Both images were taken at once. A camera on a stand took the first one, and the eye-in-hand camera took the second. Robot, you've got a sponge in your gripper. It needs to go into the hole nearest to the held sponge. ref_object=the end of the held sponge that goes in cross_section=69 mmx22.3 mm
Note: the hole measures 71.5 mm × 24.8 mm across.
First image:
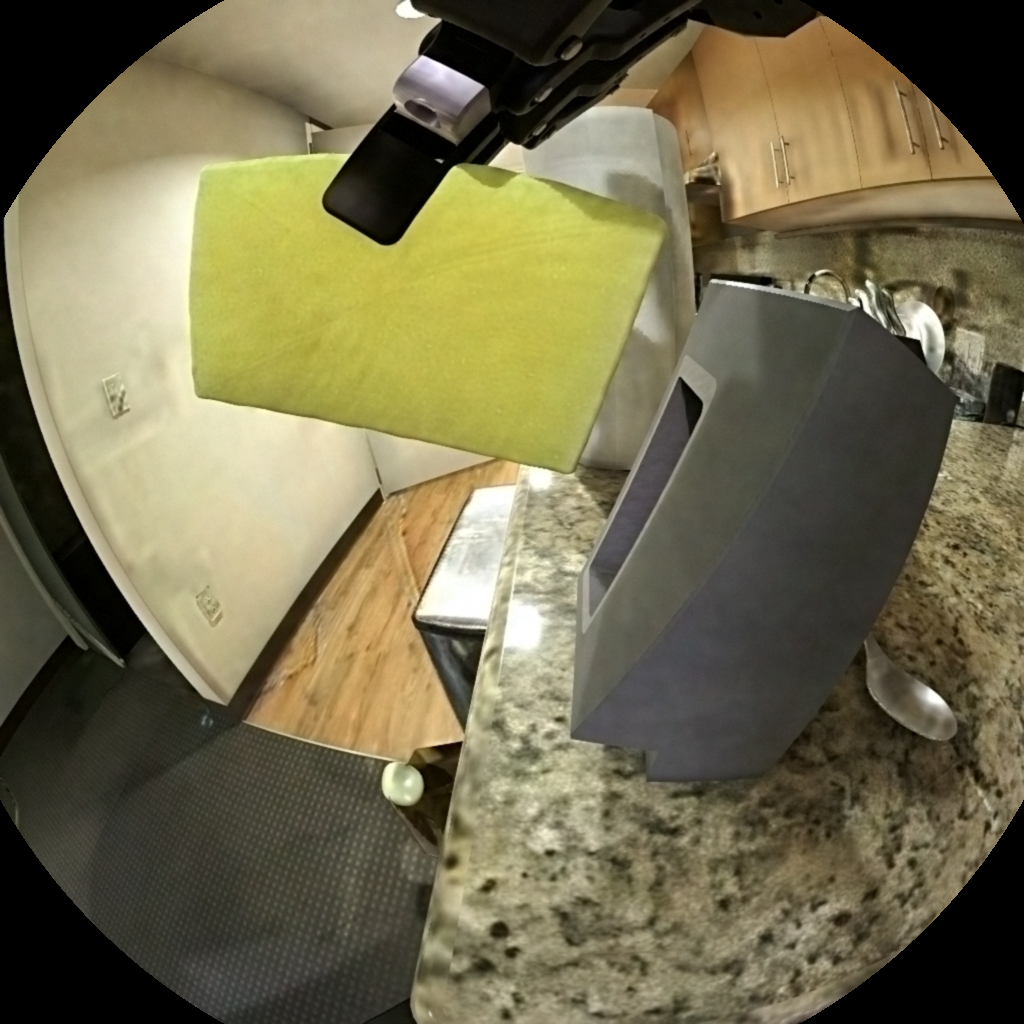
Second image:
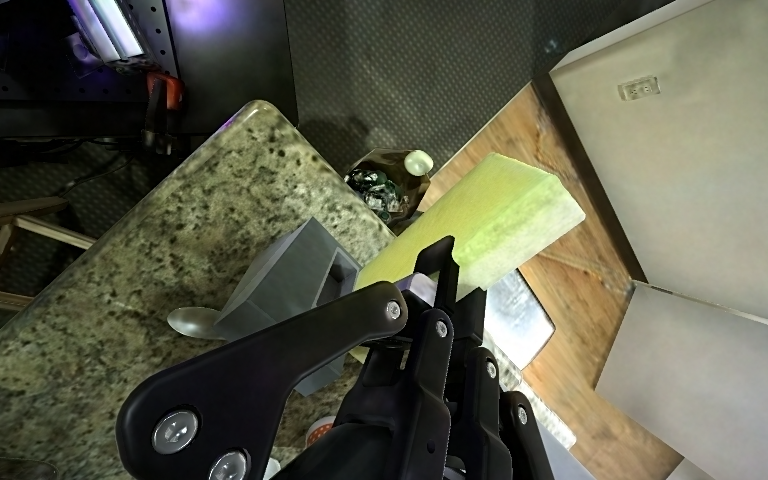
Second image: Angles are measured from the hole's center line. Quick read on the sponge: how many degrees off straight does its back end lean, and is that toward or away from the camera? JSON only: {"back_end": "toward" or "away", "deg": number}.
{"back_end": "toward", "deg": 3}
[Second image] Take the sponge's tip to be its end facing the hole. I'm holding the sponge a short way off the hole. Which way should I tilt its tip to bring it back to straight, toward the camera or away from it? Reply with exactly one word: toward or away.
toward
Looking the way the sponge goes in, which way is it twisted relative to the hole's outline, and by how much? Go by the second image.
Clockwise, 2°
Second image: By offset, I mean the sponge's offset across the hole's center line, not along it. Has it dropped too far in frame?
Yes
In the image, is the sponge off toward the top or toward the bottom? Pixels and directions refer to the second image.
Bottom
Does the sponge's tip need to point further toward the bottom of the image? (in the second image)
No
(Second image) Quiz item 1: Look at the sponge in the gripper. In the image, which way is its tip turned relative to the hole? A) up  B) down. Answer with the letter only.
B
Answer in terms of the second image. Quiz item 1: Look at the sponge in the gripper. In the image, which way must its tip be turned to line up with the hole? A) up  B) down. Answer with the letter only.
A
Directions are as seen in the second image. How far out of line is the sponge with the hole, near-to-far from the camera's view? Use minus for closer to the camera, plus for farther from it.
-29 mm
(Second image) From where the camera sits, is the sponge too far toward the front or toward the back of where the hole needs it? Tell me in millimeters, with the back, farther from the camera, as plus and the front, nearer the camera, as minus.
-29 mm
